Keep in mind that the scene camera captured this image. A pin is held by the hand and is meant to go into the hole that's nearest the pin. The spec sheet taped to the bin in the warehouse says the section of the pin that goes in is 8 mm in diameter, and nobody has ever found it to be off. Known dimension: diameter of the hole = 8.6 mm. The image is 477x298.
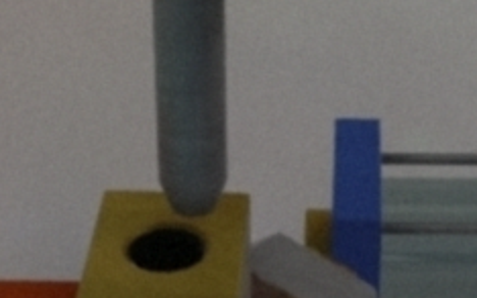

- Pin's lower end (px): [193, 210]
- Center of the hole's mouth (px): [167, 247]
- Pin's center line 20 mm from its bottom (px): [189, 44]
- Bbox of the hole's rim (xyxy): [129, 225, 205, 269]
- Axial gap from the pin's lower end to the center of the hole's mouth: 3.2 mm
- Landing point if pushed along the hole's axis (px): [195, 232]
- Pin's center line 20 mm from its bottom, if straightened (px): [184, 57]

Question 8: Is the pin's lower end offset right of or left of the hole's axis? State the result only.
Right

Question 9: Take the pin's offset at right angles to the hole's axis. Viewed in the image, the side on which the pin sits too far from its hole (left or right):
Right

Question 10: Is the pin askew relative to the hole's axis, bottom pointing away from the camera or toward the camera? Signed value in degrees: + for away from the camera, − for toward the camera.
-11

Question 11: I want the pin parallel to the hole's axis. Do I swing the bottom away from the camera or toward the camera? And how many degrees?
Away, 11°

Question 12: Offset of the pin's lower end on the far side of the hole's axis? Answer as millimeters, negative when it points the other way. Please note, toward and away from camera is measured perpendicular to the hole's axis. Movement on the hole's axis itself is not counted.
2.6

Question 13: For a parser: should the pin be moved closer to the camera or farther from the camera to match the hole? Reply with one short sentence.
It should be moved closer to the camera.
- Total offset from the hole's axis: 4.2 mm
